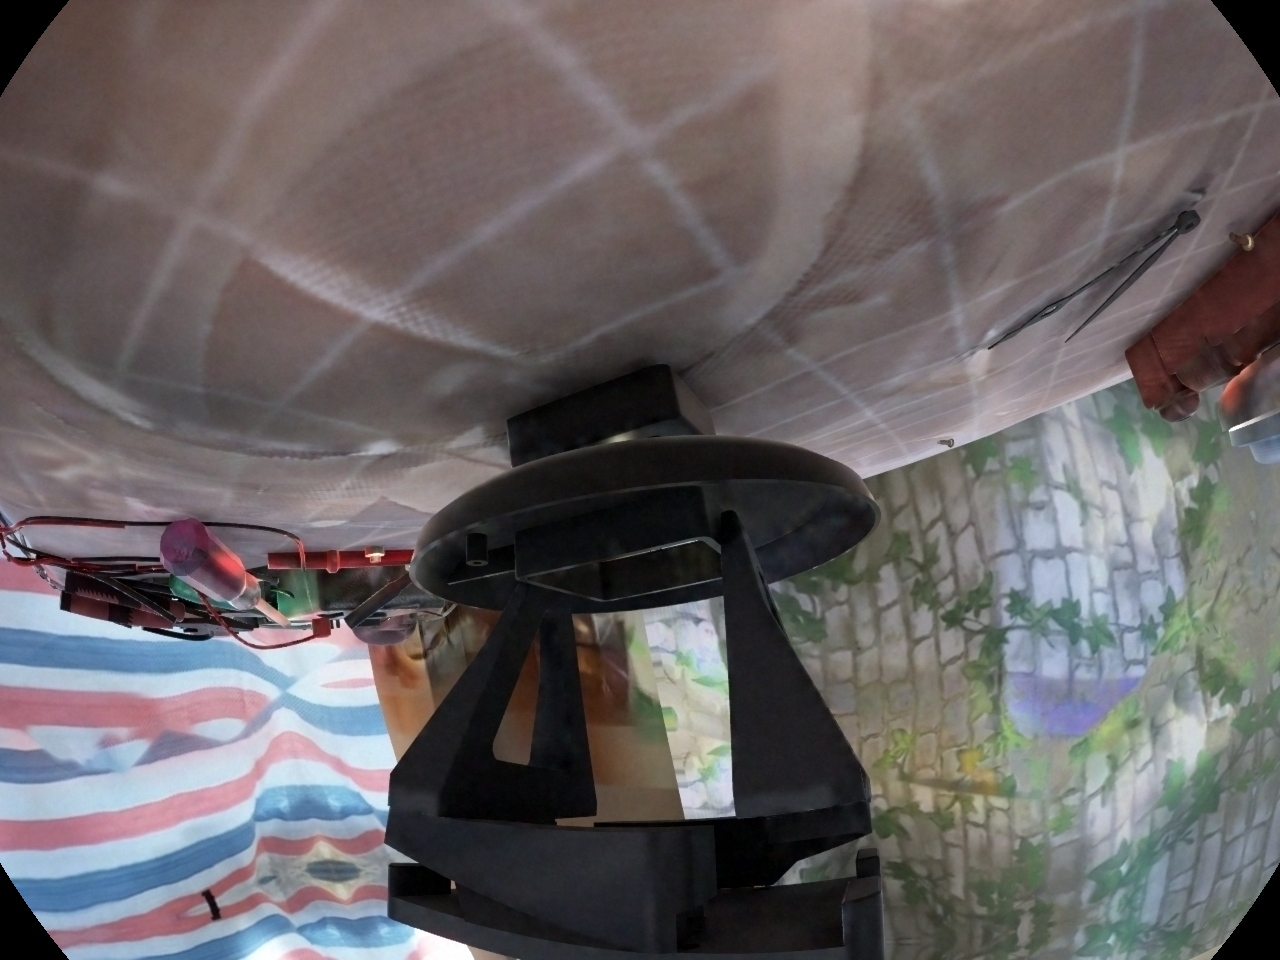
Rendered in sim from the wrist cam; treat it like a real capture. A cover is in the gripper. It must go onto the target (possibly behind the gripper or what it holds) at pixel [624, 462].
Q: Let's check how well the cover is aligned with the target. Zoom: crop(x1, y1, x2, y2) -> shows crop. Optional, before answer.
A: crop(410, 210, 970, 770)
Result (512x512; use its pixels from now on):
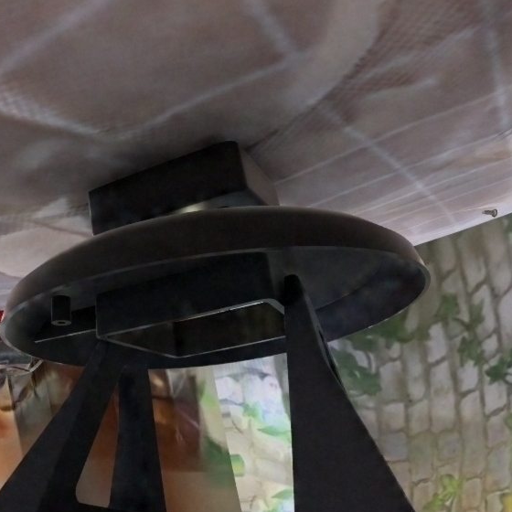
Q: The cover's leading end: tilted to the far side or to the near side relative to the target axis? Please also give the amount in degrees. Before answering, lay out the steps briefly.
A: If it were straight, the cover would be seen about 82° from end-on
It's seen about 73° from end-on
Its tail end leans 82 - 73 = 9° to the near side, so its leading end points to the far side
=> Far side, 9 deg
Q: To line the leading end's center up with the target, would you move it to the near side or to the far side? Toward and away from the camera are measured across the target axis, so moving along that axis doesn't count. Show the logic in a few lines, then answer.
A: Leading end at (206, 293), target at (196, 230)
Gap along the axis ≈ 17.0 mm
Pushed straight on, it lands at (196, 241)
Its miss has a component of 11.2 px to the far side
Scale that way ≈ 0.84 px/mm
Offset = 11.2 / 0.84 = 13.3 mm
=> Near side
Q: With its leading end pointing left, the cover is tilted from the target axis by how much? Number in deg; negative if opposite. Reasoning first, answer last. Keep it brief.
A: Leading end at (206, 293)
10 mm back along its center line: (210, 323)
If it were straight, that would be at (212, 324)
The difference has a component of 2.1 px left
At about 3.22 px/mm, that's 2.1 / 3.22 = 0.7 mm
Its tail end leans asin(0.7 / 10) = 4° that way, so its leading end points right
=> -4
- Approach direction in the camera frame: [-0.19, -0.95, 0.23]
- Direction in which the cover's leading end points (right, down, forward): [-0.12, -0.91, 0.39]
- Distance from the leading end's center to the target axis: 13.2 mm
